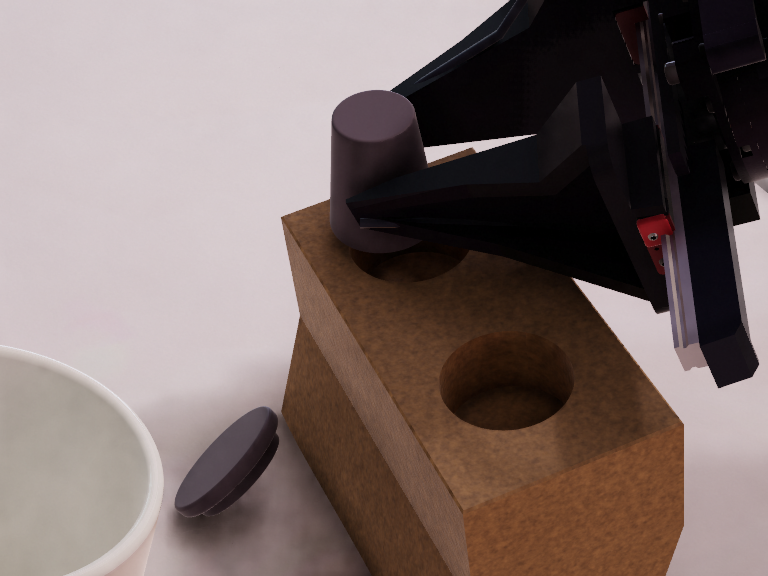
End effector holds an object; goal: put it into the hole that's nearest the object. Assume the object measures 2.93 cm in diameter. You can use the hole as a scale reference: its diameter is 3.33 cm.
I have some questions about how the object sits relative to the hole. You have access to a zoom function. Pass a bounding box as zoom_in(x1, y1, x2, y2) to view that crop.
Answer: zoom_in(230, 70, 520, 360)
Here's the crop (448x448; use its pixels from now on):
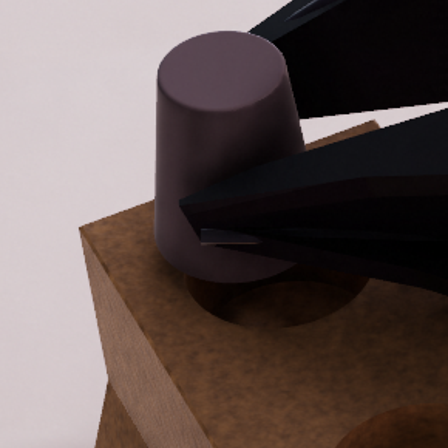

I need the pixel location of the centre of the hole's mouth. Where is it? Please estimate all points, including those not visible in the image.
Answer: (279, 261)

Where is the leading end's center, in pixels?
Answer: (238, 225)

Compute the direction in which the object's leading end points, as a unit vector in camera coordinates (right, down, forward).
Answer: [0.08, 0.71, 0.69]

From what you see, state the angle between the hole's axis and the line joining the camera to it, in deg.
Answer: 48

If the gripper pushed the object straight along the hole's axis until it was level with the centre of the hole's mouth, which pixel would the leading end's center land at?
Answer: (240, 238)

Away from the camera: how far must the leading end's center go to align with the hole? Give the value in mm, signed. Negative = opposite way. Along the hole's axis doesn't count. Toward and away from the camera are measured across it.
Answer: -7.3

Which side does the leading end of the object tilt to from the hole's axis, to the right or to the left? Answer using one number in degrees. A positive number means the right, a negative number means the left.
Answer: -1
